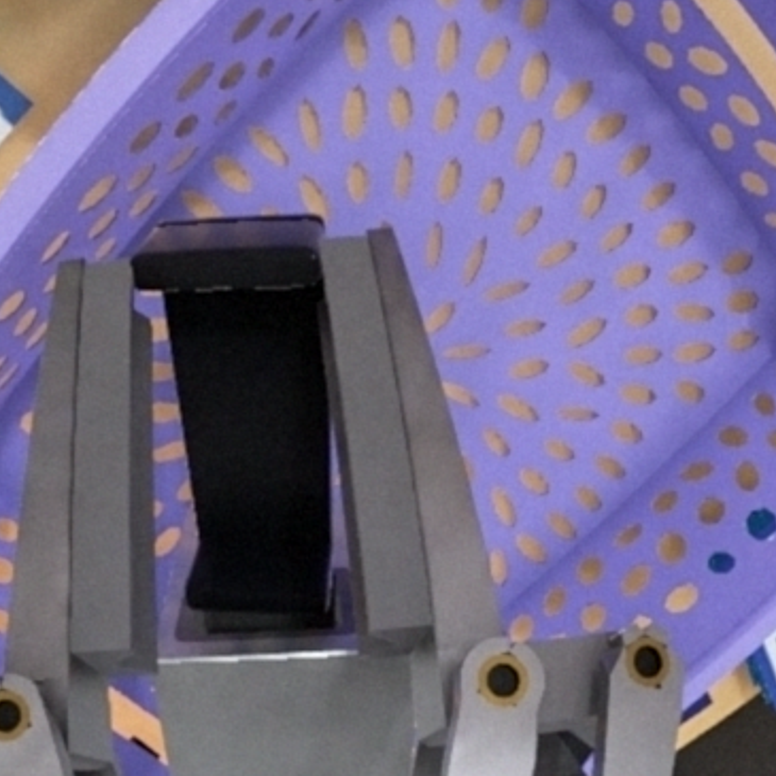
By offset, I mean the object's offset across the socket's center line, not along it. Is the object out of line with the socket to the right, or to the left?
left
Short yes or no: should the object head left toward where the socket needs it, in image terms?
No
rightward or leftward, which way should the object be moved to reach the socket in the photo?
rightward
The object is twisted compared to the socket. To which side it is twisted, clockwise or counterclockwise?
Clockwise
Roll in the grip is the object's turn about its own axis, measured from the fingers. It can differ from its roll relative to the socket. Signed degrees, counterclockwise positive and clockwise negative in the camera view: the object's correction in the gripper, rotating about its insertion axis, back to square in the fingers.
9°
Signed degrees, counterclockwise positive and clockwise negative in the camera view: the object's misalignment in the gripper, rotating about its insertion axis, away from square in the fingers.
-9°
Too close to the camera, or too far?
Too far.
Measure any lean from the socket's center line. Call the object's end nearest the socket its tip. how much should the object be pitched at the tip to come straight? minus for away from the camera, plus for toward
+12°
